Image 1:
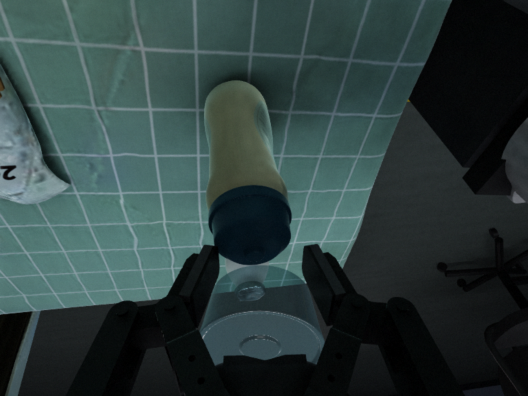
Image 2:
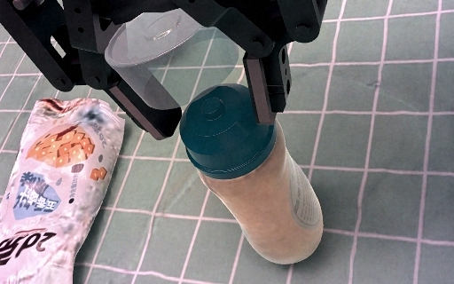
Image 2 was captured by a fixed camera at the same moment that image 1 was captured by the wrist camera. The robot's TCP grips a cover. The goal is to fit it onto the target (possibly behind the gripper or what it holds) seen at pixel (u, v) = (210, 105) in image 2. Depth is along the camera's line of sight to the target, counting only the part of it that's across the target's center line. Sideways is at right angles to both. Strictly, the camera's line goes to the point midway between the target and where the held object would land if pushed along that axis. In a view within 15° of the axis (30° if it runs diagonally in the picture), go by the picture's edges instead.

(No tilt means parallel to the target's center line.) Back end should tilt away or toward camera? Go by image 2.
toward
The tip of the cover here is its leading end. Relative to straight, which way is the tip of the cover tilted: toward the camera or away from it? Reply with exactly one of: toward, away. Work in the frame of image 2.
toward
